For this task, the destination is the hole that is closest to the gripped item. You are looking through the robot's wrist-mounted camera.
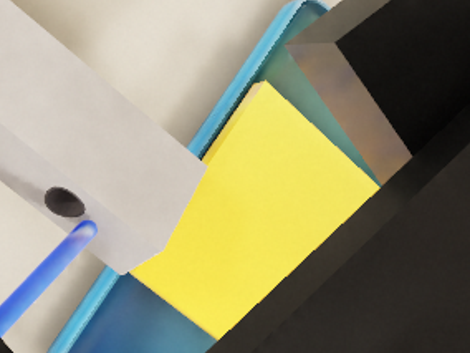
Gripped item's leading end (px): [90, 225]
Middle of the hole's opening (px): [63, 203]
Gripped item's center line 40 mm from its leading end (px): [9, 310]
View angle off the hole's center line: 56°
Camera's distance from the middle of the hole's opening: 21.9 cm
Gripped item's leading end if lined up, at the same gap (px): [62, 204]
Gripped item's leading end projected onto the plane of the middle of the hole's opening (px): [91, 224]

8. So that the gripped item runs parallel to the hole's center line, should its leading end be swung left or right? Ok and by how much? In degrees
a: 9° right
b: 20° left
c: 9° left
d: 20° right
c

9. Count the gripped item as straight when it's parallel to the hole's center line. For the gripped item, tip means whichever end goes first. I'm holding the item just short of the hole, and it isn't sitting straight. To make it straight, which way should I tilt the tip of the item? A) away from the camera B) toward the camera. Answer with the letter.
B

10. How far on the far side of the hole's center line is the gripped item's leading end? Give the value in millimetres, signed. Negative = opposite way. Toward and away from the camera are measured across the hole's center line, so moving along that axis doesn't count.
+1.3

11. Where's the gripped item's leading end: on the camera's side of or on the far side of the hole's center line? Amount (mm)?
Far side, 1.3 mm
